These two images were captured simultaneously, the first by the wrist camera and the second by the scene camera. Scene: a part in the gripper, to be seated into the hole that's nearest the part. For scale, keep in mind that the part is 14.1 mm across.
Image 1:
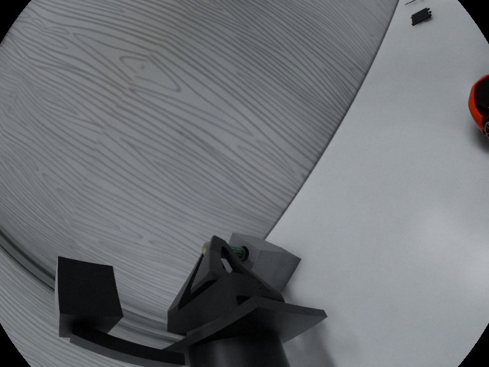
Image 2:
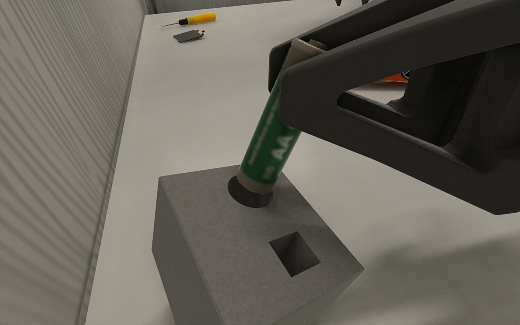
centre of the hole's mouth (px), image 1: (243, 254)
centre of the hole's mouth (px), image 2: (250, 189)
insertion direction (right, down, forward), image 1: [0.71, 0.32, 0.63]
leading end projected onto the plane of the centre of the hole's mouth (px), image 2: (251, 189)
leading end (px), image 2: (254, 182)
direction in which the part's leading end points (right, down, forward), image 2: [-0.37, 0.81, 0.44]

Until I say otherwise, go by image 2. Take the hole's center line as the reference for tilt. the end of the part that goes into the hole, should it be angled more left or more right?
right

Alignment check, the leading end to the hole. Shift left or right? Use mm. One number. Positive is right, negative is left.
0
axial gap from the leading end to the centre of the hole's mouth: 4 mm
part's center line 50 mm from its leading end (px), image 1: (206, 249)
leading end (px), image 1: (240, 253)
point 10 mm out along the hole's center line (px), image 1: (236, 253)
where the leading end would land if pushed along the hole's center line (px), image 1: (243, 254)
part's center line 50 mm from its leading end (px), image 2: (318, 43)

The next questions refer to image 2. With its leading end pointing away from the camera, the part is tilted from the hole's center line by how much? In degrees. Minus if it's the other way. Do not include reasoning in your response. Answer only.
-8.9

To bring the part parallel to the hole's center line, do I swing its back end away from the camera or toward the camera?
toward
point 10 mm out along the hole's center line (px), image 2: (258, 169)
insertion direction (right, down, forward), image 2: [-0.29, 0.76, 0.58]
